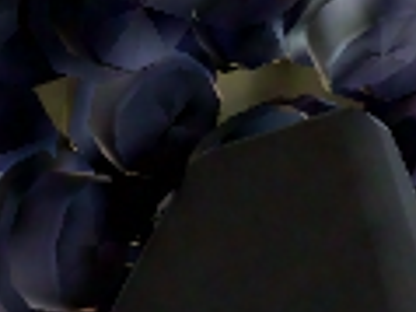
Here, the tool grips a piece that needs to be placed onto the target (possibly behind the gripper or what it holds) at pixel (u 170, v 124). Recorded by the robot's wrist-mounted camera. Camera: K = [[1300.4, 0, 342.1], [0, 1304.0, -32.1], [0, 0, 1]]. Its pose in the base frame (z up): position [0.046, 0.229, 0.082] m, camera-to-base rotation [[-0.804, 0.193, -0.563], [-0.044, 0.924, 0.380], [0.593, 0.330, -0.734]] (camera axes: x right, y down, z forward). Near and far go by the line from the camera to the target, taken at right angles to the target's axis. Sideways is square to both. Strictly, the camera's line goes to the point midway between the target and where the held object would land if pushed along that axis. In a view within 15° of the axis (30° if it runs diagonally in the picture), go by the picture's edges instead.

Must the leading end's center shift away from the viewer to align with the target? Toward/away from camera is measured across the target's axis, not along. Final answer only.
no
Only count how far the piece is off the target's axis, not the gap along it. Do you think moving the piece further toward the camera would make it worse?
No
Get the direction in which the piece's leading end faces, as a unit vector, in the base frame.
[-0.02, -0.03, -1.00]
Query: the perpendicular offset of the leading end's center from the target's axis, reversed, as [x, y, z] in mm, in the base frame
[2.7, -2.5, 0.0]
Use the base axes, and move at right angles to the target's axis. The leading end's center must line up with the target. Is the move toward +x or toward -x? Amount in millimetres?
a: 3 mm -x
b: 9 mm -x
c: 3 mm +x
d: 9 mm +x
c
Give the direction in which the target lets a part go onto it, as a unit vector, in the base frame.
[0.00, 0.00, -1.00]
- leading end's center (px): x=249, y=184
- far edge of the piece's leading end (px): x=295, y=223
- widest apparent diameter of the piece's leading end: 179 px
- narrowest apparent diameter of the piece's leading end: 123 px
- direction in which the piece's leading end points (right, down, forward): [-0.58, -0.37, 0.73]
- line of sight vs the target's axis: 40 degrees
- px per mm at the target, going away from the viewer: 10.1
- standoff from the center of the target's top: 7 mm
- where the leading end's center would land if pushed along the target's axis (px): x=200, y=143
